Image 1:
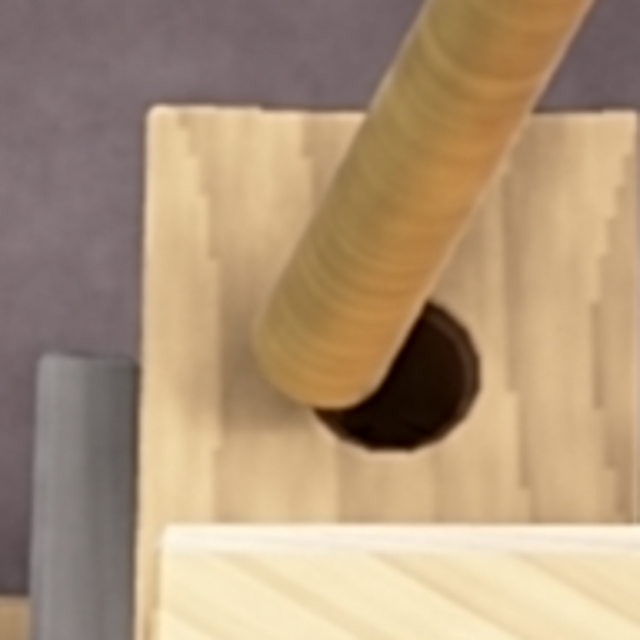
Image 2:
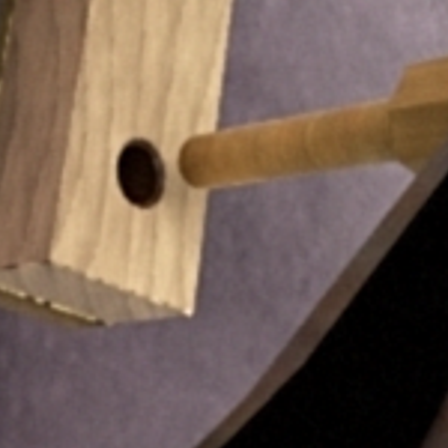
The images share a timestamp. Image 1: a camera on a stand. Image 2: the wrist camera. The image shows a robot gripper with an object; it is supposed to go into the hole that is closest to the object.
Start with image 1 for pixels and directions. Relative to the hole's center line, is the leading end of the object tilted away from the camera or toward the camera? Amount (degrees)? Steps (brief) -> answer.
Leading end at (309, 366)
20 mm back along its center line: (450, 108)
If it were straight, that would be at (305, 154)
The difference has a component of 57.2 px away from the camera
At about 21.35 px/mm, that's 57.2 / 21.35 = 2.7 mm
Its rear end leans asin(2.7 / 20) = 8° that way, so its leading end points toward the camera
Answer: Toward, 8°

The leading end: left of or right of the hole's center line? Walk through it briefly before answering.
Leading end at (309, 366), hole at (391, 371)
Gap along the axis ≈ 4.1 mm
Pushed straight in, it lands at (309, 408)
Its miss has a component of 82.3 px left
Scale that way ≈ 22.93 px/mm
Offset = 82.3 / 22.93 = 3.6 mm
Answer: Left

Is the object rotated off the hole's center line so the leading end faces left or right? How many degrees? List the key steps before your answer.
Leading end at (309, 366)
20 mm back along its center line: (450, 108)
If it were straight, that would be at (305, 154)
The difference has a component of 145.1 px right
At about 24.03 px/mm, that's 145.1 / 24.03 = 6.0 mm
Its rear end leans asin(6.0 / 20) = 17° that way, so its leading end points left
Answer: Left, 17°

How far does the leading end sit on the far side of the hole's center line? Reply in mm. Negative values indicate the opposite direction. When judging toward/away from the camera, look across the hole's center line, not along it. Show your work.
Image 1: leading end at (309, 366), hole at (391, 371)
Image 2: leading end at (195, 163), hole at (142, 173)
Let g be the gap along the axis, d the offset away from image 1's camera, and s the offset to the right in image 1
s ≈ -3.6 mm
In image 1 it looks 0.2 mm out along the axis: 0.44 g + 0.9 d + 0.01 s = 0.2
In image 2 it looks 5.7 mm out along the axis: 0.75 g - 0.27 d - 0.61 s = 5.7
Solving: g = 4.1 mm, d = -1.7 mm
Answer: -1.7
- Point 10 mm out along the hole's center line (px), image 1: (391, 268)
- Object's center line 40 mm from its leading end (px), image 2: (421, 125)
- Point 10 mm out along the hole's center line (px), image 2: (214, 161)
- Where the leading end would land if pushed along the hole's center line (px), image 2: (166, 167)
